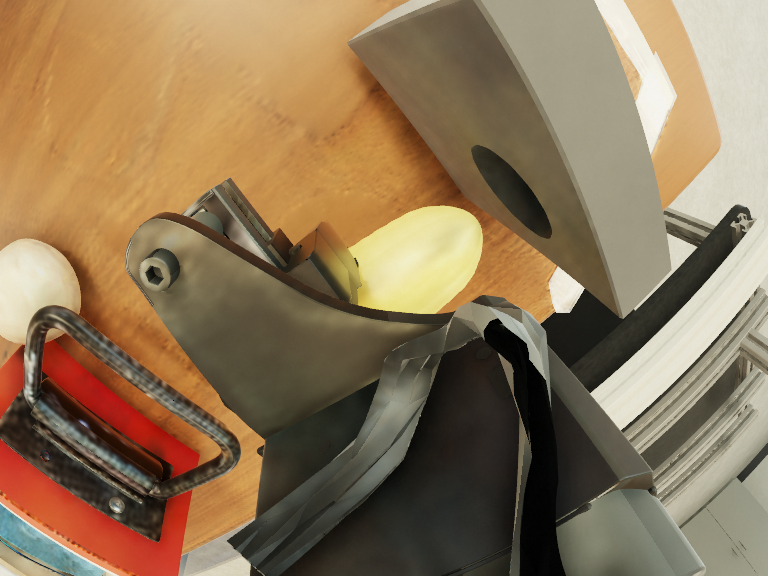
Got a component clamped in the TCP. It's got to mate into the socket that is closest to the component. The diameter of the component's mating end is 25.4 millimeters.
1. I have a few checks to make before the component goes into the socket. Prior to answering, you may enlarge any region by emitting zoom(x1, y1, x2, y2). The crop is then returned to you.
zoom(330, 70, 630, 370)
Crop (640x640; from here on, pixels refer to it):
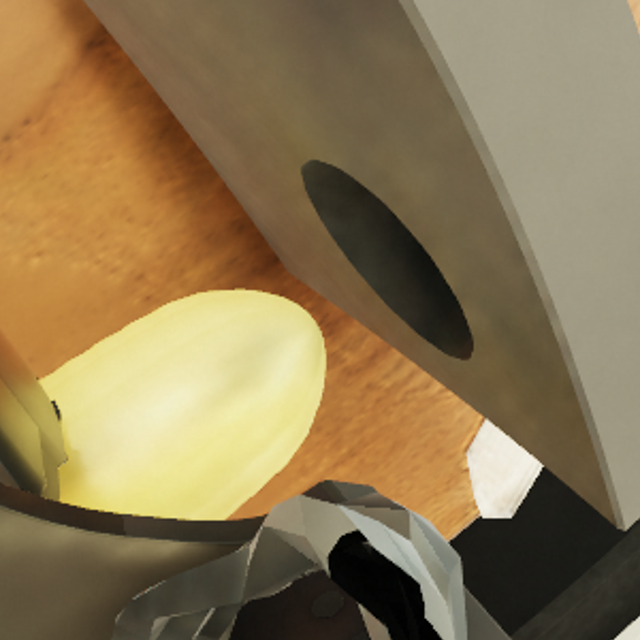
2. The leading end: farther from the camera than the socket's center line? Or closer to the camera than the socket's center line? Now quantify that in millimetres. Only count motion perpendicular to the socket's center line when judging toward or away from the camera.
farther, 15 mm
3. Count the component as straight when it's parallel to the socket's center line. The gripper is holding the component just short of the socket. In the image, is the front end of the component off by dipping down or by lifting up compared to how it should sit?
down
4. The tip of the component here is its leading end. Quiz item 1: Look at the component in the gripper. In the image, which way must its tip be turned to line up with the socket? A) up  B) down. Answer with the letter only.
A
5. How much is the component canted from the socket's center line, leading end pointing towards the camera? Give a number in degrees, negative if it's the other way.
-2
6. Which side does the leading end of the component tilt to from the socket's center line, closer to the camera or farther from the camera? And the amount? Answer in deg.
farther, 2°
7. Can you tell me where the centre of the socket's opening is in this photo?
(385, 261)
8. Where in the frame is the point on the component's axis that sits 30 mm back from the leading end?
(133, 453)
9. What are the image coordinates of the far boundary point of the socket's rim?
(364, 279)
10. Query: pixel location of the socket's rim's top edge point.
(302, 165)
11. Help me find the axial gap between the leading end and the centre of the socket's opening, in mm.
9 mm
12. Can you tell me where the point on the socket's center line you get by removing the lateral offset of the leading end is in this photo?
(328, 309)
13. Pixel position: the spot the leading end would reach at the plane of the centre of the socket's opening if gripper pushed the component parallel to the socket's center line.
(362, 277)
